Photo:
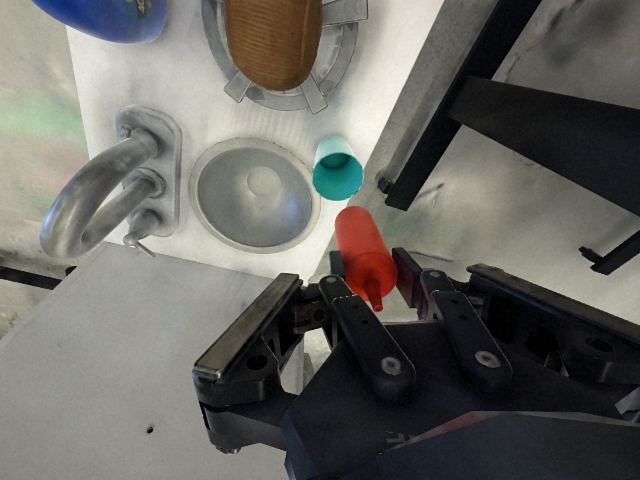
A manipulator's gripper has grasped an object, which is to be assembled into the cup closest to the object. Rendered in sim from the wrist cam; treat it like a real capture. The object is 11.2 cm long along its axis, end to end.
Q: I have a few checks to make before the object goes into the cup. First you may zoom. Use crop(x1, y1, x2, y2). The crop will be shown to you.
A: crop(200, 40, 510, 350)
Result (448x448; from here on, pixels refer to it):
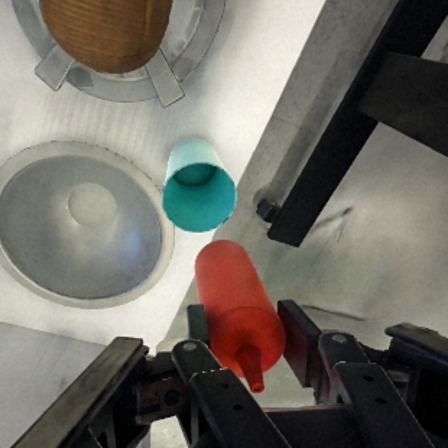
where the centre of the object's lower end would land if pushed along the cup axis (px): (215, 237)
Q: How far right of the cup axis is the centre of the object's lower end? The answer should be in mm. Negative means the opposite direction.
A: 6
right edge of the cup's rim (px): (235, 191)
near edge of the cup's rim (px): (191, 164)
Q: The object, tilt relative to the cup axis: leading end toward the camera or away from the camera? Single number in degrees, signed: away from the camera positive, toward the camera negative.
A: 11
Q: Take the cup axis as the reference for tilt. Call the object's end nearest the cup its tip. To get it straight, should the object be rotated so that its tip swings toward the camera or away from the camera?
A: Toward the camera
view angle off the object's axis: 24°
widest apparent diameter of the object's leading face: 56 px
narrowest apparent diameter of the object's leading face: 50 px
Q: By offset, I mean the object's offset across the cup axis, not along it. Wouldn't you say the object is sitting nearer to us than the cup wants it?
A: No
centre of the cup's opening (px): (198, 199)
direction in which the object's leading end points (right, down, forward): [0.00, -0.45, 0.89]
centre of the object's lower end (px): (221, 265)
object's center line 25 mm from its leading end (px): (226, 282)
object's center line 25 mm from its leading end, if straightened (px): (227, 289)
